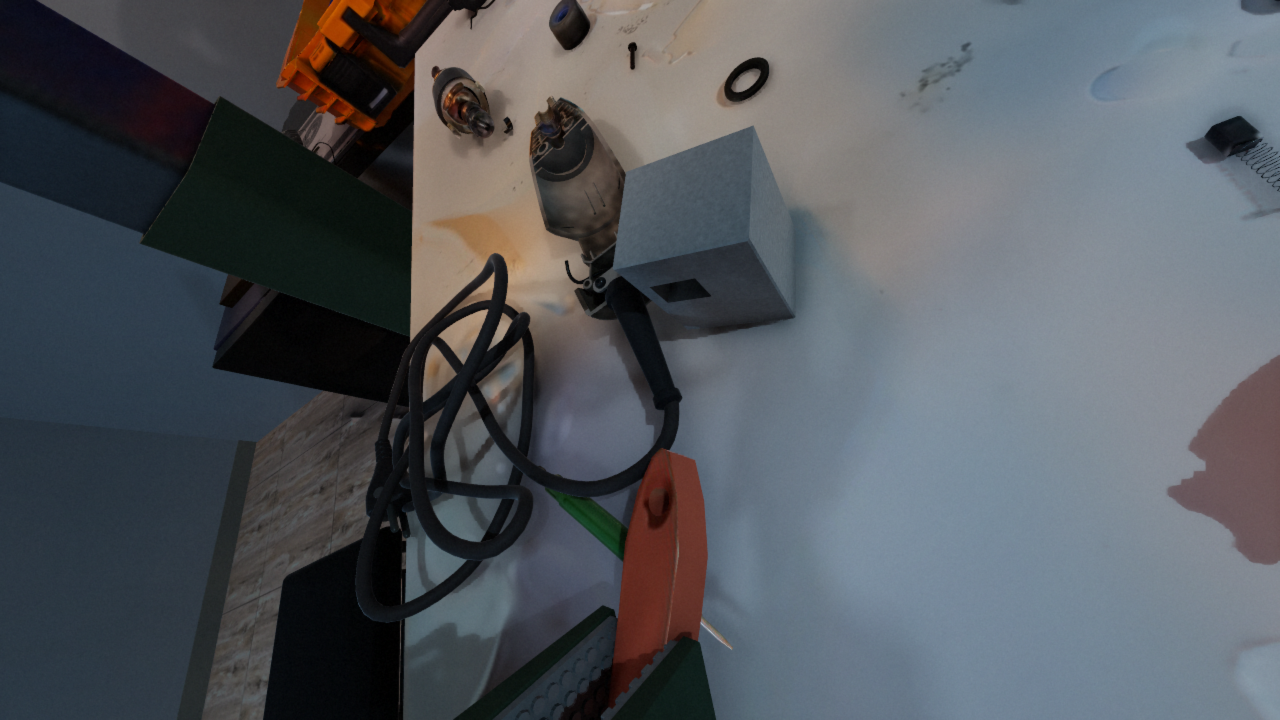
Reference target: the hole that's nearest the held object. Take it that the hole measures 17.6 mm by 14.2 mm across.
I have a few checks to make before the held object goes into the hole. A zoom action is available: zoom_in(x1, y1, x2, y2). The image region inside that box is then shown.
zoom_in(440, 190, 940, 690)
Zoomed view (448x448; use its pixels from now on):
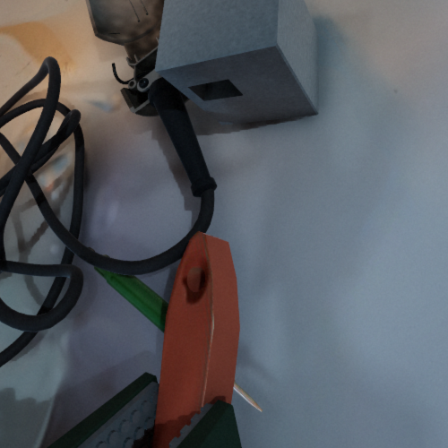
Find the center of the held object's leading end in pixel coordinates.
[212, 234]
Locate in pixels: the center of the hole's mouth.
[215, 91]
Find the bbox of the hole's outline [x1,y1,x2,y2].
[187, 79, 243, 101]
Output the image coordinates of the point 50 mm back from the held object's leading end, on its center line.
[188, 402]
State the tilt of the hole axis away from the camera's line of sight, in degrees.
64 degrees
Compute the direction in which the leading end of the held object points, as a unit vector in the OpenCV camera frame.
[0.17, -0.93, 0.33]
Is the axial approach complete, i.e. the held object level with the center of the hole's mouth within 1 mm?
no
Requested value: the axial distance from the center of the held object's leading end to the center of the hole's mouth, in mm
55.2 mm
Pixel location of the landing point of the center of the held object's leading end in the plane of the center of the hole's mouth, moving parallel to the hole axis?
[223, 88]
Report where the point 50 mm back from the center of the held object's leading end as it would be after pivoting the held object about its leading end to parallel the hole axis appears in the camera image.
[198, 401]
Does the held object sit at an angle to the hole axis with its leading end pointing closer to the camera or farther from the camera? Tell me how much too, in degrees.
farther, 4 degrees
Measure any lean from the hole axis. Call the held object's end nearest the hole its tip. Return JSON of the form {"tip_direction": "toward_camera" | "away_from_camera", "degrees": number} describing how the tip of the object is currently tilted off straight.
{"tip_direction": "away_from_camera", "degrees": 4}
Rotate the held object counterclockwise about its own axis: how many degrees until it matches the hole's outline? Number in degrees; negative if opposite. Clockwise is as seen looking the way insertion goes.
-12
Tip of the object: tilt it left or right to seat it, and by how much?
Left by 4°
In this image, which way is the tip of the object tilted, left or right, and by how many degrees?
Right, 4 degrees
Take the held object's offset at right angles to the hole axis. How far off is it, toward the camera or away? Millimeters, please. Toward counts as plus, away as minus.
+2.3 mm
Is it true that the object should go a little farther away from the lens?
Yes
